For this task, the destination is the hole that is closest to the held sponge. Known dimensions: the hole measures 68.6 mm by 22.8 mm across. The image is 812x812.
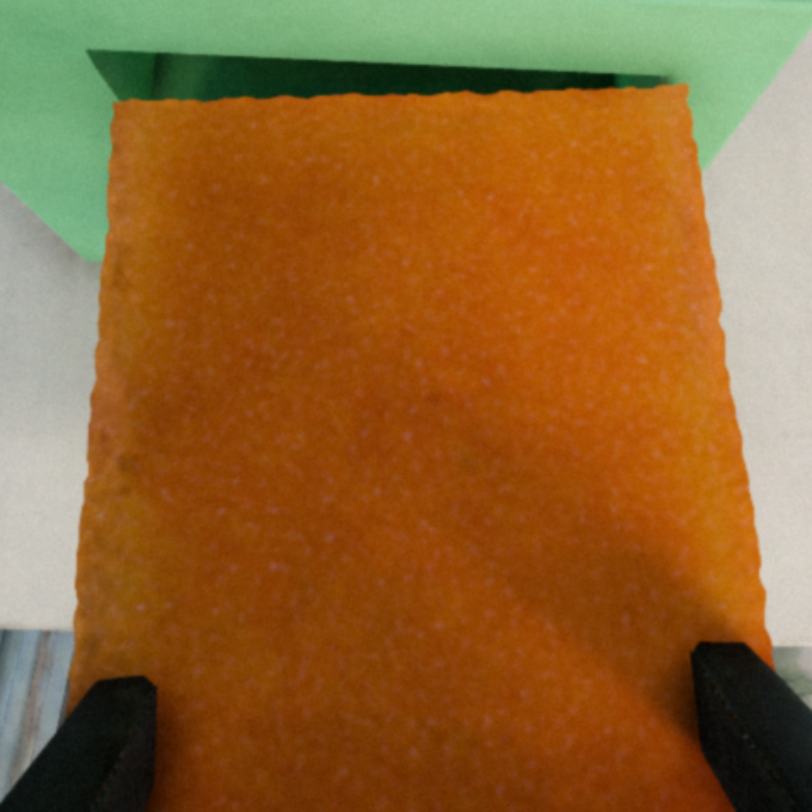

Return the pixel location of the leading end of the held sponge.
(403, 134)
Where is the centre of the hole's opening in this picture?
(377, 108)
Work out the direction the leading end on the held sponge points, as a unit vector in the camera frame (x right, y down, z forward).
[-0.04, -0.96, 0.28]
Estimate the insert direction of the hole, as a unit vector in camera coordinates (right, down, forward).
[0.04, -0.97, 0.25]
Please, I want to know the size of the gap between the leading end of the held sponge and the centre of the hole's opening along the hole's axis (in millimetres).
4.4
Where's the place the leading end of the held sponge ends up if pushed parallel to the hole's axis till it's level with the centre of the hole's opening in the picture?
(404, 102)
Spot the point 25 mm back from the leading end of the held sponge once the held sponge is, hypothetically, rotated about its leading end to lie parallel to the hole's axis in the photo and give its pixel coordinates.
(394, 323)
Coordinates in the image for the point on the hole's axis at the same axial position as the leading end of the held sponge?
(375, 139)
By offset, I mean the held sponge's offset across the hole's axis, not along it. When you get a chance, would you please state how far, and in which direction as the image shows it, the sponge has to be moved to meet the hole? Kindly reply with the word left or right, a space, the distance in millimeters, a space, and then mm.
left 3.5 mm
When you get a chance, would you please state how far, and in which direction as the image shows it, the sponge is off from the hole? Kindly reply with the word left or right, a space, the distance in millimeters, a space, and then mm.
right 3.5 mm
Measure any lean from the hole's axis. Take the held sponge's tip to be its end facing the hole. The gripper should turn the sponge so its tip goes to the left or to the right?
So the tip goes to the right.
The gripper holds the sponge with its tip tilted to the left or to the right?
The tip is tilted to the left.
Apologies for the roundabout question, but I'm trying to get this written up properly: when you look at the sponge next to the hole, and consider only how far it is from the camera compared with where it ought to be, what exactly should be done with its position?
Move it farther from the camera
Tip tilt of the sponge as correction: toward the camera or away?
As correction, the tip should be tilted 2.2° toward the camera.
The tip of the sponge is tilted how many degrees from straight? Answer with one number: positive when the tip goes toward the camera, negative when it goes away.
-2.2°
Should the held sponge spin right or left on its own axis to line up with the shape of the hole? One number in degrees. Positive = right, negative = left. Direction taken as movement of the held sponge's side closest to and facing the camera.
0.5
